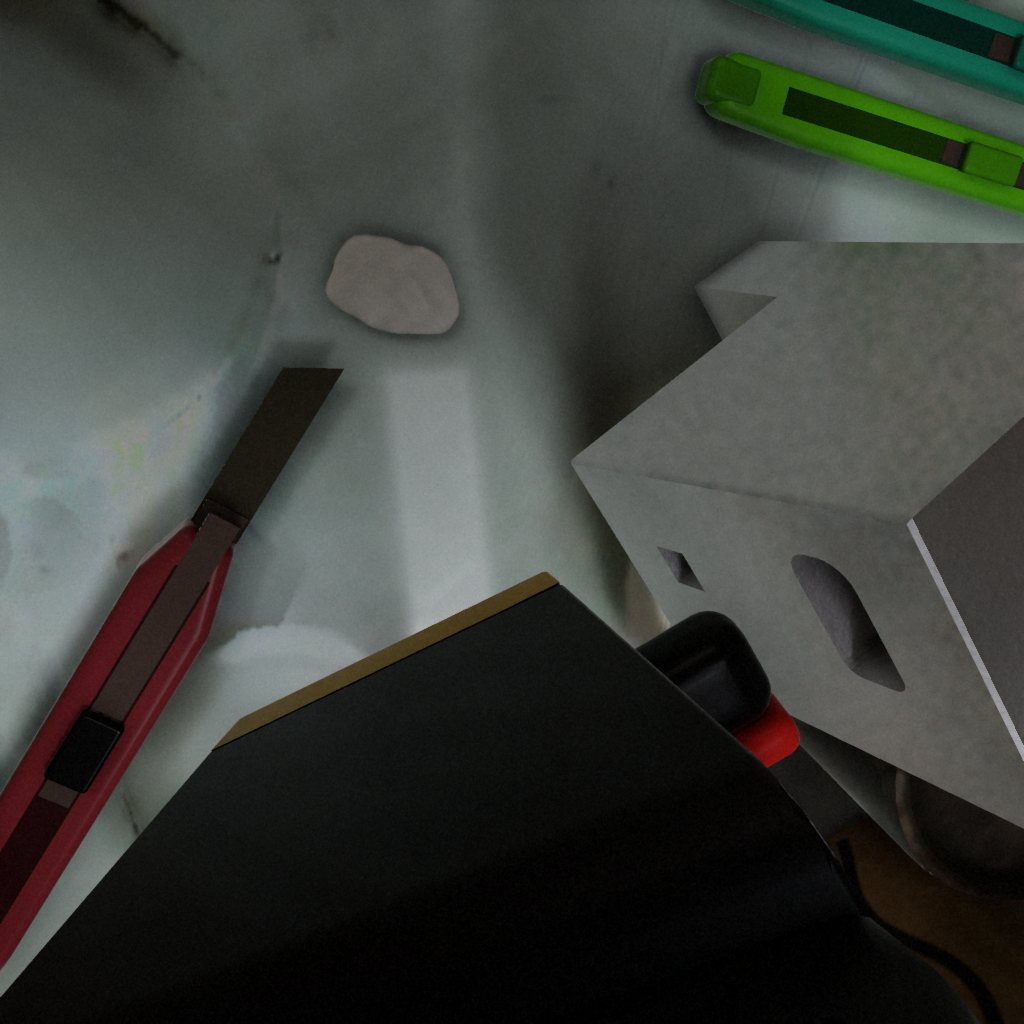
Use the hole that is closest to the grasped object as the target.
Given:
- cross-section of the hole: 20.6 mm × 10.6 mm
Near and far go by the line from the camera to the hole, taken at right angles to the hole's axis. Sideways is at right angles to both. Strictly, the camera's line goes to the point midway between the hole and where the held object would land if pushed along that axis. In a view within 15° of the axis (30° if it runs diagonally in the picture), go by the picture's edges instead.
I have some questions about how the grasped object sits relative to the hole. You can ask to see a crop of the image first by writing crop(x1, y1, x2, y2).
crop(630, 450, 1010, 830)
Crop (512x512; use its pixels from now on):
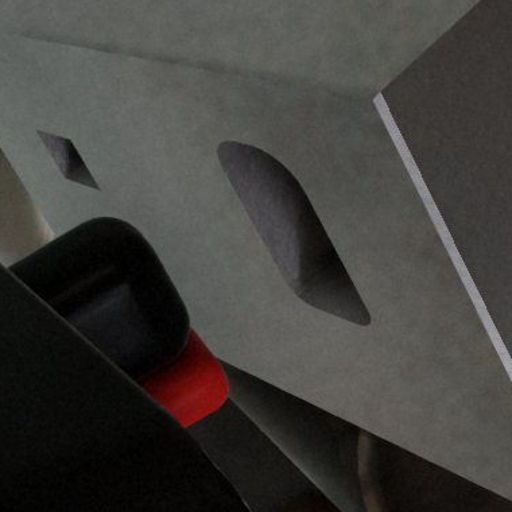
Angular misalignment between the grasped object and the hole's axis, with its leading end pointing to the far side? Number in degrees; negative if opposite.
-14
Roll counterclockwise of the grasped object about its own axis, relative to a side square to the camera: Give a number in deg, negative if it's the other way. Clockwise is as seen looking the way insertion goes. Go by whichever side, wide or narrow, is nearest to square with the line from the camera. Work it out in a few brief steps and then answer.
Across its leading end, its midline runs from (134, 217) to (223, 374)
Square to the camera, that would run from (122, 206) to (240, 393)
So it's rolled about 36° clockwise
Final answer: -36
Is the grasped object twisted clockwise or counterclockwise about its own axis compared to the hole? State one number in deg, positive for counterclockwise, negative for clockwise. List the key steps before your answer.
Across its leading end, its midline runs from (134, 217) to (223, 374)
Matched to the hole, that would run from (134, 216) to (223, 375)
So it's rolled about 1° clockwise
Final answer: -1
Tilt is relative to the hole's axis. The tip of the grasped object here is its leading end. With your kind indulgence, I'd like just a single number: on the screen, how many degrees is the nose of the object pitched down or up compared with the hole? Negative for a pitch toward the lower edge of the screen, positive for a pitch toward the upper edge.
-12°
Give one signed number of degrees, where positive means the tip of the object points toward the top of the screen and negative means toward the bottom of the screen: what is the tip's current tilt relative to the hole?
-12
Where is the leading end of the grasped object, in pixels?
(180, 297)
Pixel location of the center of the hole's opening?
(290, 232)
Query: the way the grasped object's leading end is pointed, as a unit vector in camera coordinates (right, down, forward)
[0.85, -0.52, -0.06]
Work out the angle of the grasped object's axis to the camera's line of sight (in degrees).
86
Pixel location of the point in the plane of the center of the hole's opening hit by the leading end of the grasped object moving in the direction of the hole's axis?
(271, 214)
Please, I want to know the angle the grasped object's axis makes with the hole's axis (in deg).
19
